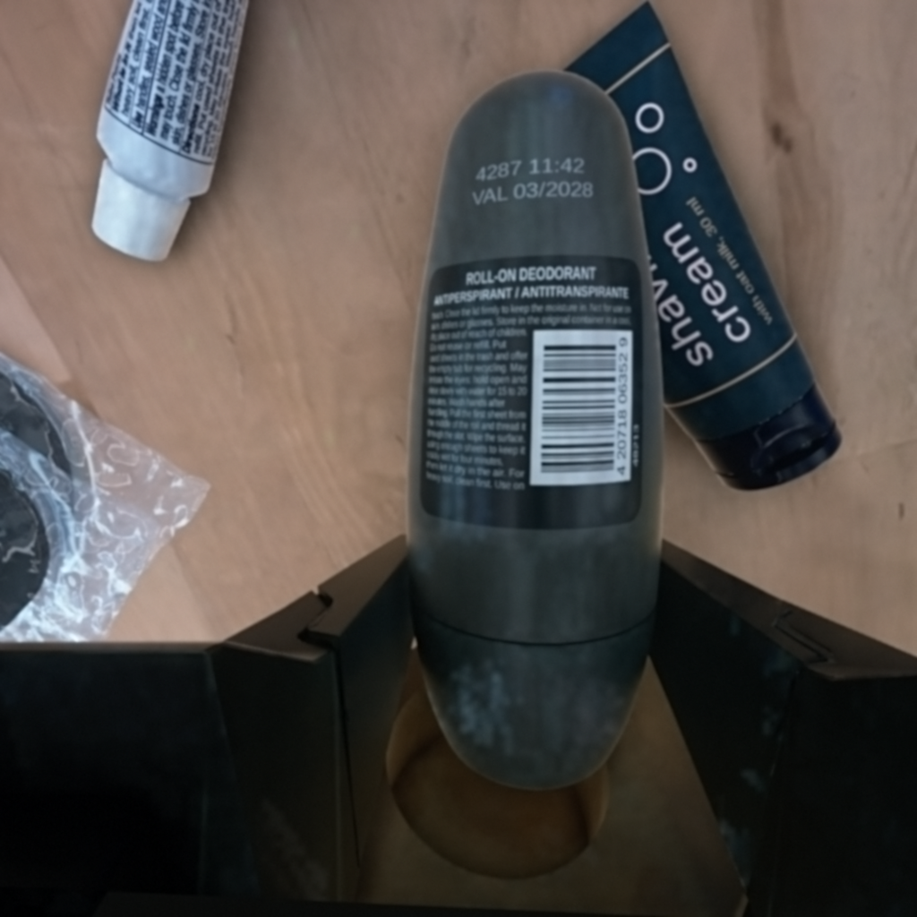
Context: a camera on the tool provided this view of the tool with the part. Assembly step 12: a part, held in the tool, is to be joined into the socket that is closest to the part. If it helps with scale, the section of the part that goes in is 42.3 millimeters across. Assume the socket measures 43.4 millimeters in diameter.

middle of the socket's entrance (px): (496, 752)
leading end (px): (526, 730)
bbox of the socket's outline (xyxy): [386, 667, 608, 879]
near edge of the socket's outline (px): (472, 872)
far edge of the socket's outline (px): (513, 671)
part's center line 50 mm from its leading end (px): (530, 478)
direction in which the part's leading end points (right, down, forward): [0.01, 0.99, 0.16]
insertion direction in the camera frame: [-0.08, 0.92, 0.39]
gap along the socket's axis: 6.3 mm
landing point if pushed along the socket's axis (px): (522, 752)
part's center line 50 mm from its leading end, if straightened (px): (569, 503)
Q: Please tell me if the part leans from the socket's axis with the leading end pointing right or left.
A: right
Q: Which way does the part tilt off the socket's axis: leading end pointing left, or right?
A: right
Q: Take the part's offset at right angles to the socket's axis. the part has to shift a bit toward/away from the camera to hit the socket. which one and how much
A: toward, 1.6 mm
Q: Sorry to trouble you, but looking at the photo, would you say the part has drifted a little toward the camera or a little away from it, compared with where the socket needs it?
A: away
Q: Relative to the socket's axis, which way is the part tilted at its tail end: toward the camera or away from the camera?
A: away
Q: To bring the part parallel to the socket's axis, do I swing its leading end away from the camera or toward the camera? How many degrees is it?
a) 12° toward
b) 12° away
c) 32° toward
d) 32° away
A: b
